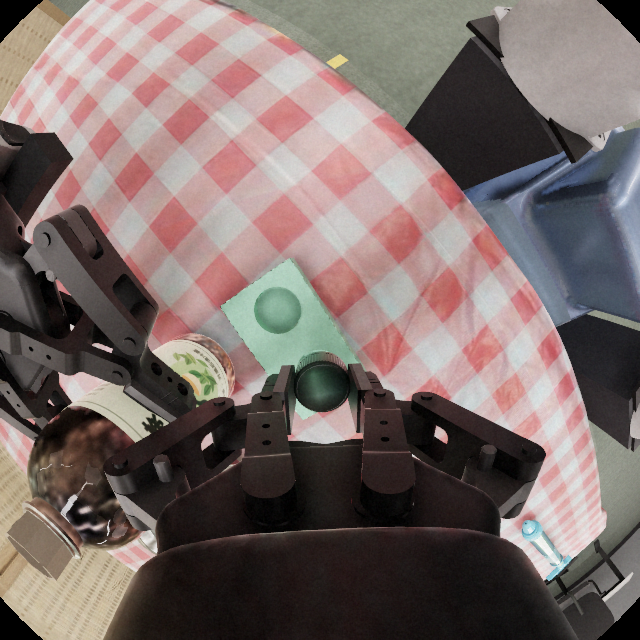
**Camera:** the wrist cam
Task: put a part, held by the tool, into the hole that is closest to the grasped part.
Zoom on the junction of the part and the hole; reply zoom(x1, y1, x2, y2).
zoom(270, 310, 390, 430)
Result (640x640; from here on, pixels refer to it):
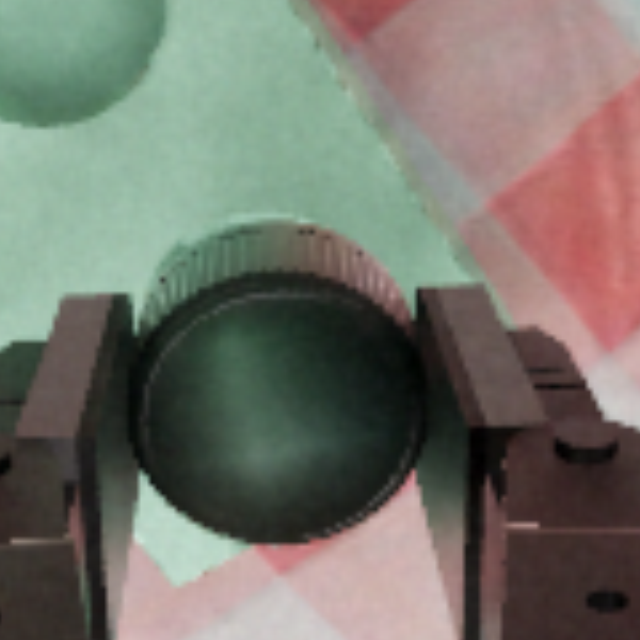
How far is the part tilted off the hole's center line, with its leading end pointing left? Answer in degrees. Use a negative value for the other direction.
0.6
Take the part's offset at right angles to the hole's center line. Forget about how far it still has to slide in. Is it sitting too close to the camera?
Yes
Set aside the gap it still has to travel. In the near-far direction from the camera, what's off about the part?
It's too near the camera.
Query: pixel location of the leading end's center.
(275, 352)
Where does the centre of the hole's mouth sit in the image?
(262, 327)
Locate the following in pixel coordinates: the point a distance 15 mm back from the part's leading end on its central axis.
(278, 410)
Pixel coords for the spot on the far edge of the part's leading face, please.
(276, 477)
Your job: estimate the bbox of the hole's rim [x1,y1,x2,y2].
[140, 211, 383, 435]
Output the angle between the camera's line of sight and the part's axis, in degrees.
22.1°
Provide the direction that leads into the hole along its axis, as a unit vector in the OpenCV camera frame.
[0.00, -0.22, 0.98]
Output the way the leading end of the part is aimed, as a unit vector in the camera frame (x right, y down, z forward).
[-0.01, -0.19, 0.98]
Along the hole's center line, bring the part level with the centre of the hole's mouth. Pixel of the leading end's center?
(274, 256)
